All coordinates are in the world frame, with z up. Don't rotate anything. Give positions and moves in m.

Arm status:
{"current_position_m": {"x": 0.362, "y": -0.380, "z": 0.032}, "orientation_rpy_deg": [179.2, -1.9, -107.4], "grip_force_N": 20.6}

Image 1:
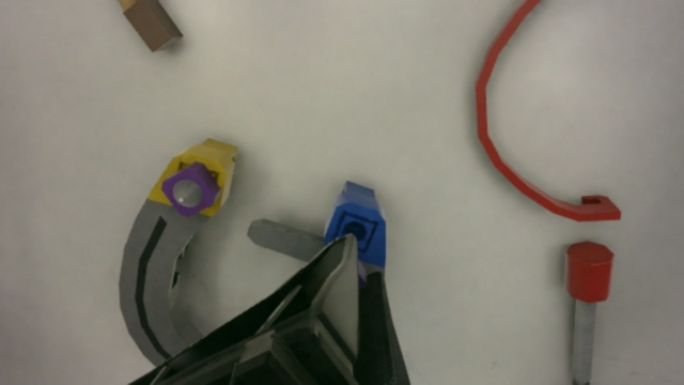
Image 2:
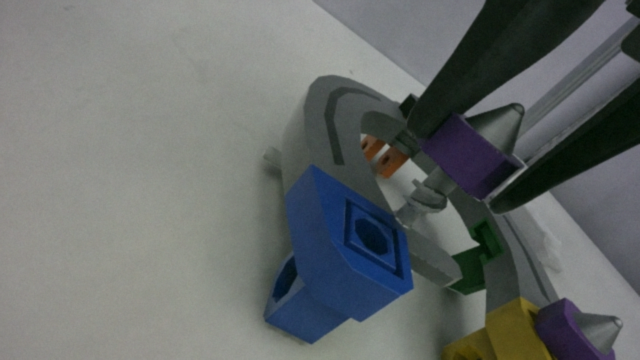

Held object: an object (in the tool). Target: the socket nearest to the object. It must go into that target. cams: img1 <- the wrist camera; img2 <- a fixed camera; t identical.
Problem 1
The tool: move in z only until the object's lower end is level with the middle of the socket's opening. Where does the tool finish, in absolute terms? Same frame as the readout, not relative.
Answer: {"x": 0.362, "y": -0.380, "z": 0.029}
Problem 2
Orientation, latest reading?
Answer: [179.2, -1.9, -107.4]
